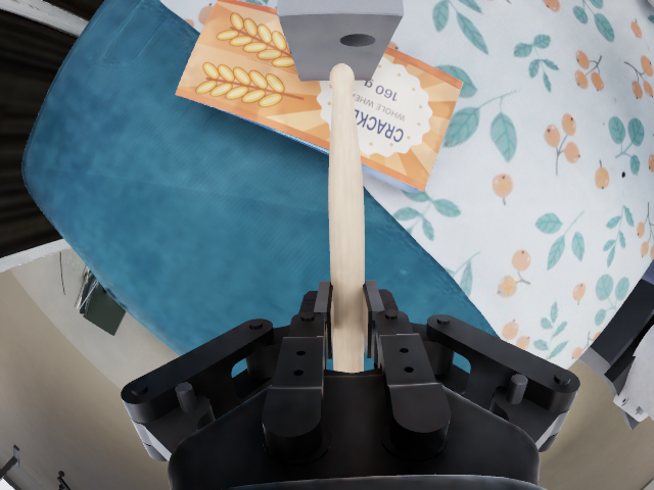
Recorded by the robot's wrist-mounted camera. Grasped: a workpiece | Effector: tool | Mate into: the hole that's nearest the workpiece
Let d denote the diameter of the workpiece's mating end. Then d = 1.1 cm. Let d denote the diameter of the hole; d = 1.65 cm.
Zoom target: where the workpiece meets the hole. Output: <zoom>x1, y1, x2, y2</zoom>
<zoom>270, 0, 430, 160</zoom>
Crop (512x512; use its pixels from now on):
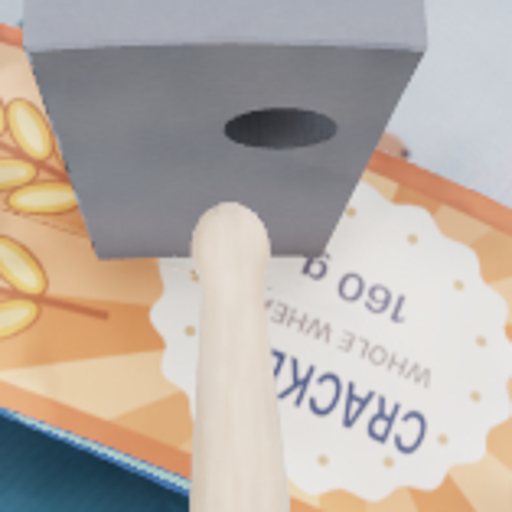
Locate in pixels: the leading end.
x=228, y=204
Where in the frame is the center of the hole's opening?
x=280, y=129
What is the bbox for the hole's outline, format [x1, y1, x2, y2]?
[223, 108, 338, 148]
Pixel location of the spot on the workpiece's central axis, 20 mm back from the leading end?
x=233, y=334
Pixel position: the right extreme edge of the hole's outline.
x=338, y=129
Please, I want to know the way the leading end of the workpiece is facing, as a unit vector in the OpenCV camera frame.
[-0.03, -0.98, -0.20]
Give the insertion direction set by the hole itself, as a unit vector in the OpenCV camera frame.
[-0.02, -0.97, -0.24]
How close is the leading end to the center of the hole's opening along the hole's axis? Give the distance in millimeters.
12.1 mm
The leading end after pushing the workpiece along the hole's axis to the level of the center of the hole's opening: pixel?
x=226, y=129
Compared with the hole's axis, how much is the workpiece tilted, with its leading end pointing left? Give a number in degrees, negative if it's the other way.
1
